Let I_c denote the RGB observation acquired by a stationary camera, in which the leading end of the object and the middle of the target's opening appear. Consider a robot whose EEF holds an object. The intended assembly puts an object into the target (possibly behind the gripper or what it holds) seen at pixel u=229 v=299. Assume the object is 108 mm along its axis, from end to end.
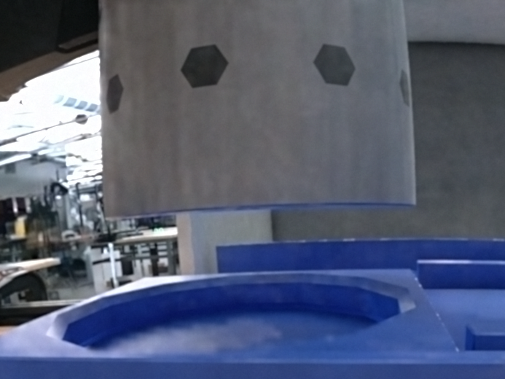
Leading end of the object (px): [260, 208]
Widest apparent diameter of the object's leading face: 310 px
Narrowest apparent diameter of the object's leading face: 8 px
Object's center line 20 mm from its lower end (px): [255, 106]
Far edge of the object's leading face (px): [255, 209]
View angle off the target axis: 80°
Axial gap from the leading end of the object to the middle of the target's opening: 16.3 mm
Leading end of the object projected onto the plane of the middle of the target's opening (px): [265, 292]
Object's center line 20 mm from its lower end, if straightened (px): [253, 106]
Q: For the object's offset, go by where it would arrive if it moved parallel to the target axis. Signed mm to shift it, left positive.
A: 6.9 mm
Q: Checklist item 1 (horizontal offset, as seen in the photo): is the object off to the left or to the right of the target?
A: Right
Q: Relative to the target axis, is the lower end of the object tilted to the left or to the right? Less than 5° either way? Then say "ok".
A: ok
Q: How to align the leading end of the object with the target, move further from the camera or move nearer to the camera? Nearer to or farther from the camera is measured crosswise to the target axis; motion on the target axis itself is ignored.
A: Nearer
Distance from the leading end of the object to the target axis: 8.2 mm
